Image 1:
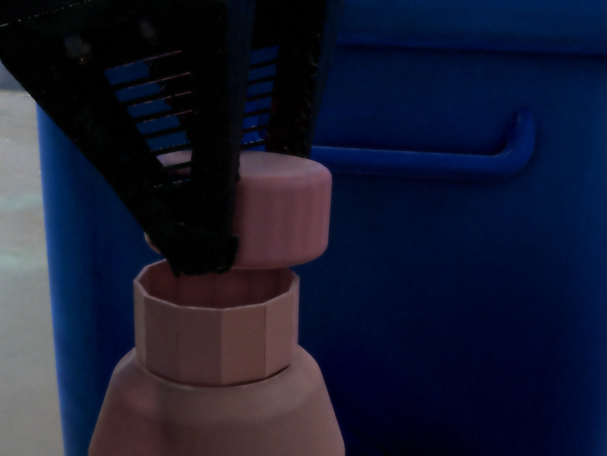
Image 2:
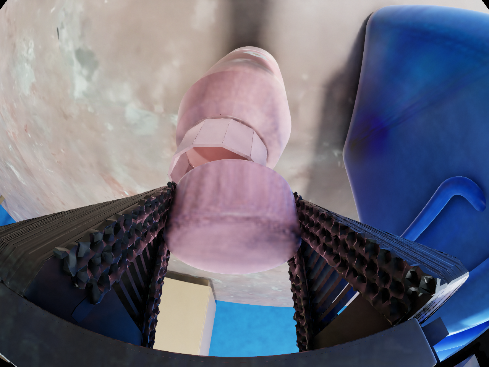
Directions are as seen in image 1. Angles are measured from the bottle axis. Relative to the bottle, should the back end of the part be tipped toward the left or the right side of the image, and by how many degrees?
Toward the left side, 3 degrees
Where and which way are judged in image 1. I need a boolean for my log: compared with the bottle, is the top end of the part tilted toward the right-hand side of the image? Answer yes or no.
yes
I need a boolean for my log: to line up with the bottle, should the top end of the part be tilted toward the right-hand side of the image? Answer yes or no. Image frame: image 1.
no
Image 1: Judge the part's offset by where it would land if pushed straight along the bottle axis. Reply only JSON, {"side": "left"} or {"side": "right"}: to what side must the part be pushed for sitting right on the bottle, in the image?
{"side": "left"}
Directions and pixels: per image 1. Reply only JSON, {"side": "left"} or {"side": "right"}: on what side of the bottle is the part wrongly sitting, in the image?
{"side": "right"}
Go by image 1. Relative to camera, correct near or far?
Near
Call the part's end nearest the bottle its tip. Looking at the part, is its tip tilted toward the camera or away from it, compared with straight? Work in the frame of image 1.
toward
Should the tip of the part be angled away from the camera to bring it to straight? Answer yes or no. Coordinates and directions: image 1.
yes
